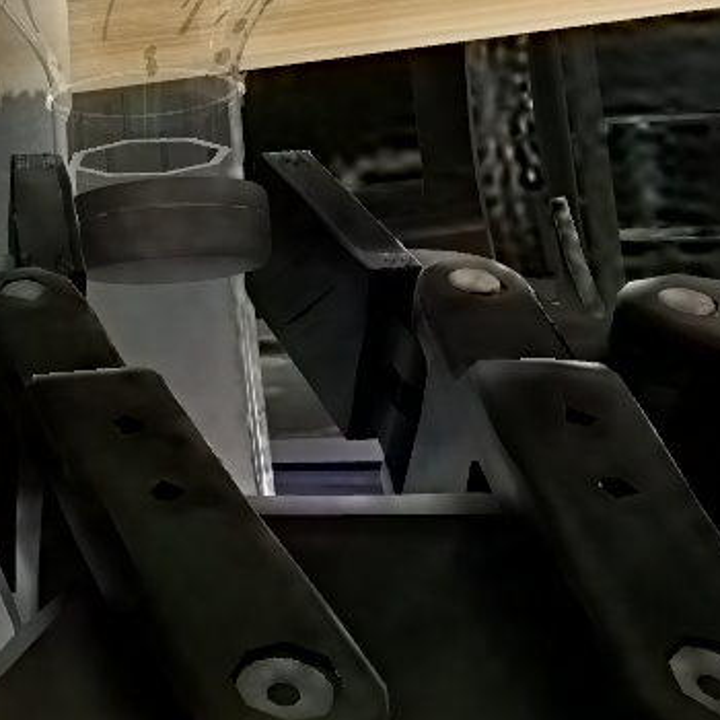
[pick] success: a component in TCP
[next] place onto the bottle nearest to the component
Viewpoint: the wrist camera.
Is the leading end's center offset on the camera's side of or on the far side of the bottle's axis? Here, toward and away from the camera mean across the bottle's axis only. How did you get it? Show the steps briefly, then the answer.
Leading end at (163, 199), bottle at (147, 158)
Gap along the axis ≈ 4.3 mm
Pushed straight on, it lands at (161, 168)
Its miss has a component of 10.5 px away from the camera
Scale that way ≈ 1.74 px/mm
Offset = 10.5 / 1.74 = 6.0 mm
So: far side
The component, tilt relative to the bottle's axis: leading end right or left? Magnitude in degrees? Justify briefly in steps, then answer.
Leading end at (163, 199)
10 mm back along its center line: (170, 274)
If it were straight, that would be at (168, 274)
The difference has a component of 1.2 px right
At about 7.82 px/mm, that's 1.2 / 7.82 = 0.2 mm
Its tail end leans asin(0.2 / 10) = 1° that way, so its leading end points left
So: 1 degree left
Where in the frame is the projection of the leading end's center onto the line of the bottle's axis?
(149, 191)
